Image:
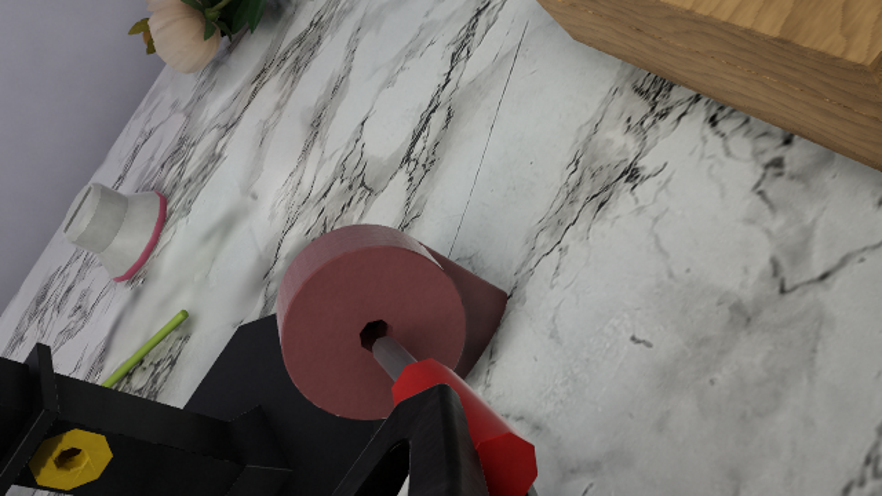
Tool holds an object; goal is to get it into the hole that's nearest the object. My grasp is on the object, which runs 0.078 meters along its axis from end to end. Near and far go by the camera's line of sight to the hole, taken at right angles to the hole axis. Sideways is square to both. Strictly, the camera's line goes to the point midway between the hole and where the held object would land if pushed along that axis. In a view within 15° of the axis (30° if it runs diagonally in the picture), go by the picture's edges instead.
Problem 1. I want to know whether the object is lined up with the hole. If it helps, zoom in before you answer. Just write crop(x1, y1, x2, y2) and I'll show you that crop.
crop(310, 300, 450, 440)
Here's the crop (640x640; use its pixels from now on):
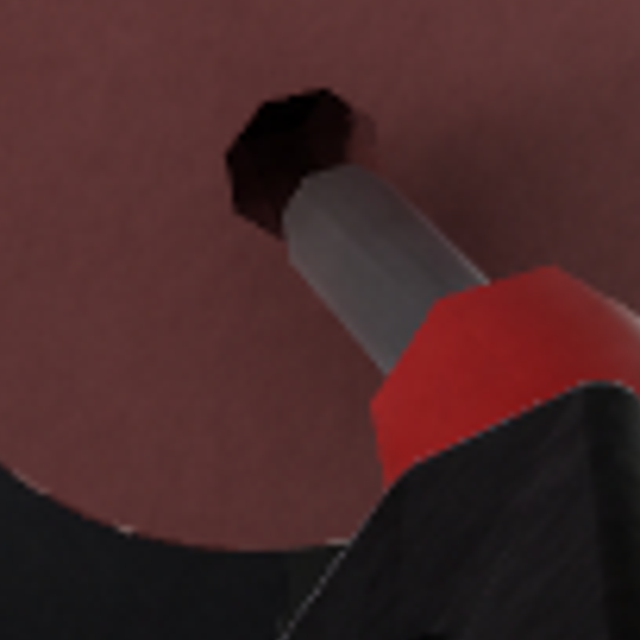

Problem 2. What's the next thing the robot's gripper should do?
Tilt the object's rear end 7° left and 2° farther from the camera, pivoting on its leading end. Then push it straight in.

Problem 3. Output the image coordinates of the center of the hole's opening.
(305, 166)

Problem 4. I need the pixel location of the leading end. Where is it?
(318, 197)

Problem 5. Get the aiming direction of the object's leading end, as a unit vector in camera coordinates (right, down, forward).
[-0.36, -0.19, 0.92]

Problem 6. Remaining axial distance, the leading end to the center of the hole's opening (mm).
6.0 mm

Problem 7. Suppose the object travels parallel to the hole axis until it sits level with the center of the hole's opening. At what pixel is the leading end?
(301, 159)

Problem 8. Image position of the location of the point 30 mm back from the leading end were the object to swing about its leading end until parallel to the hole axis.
(424, 423)
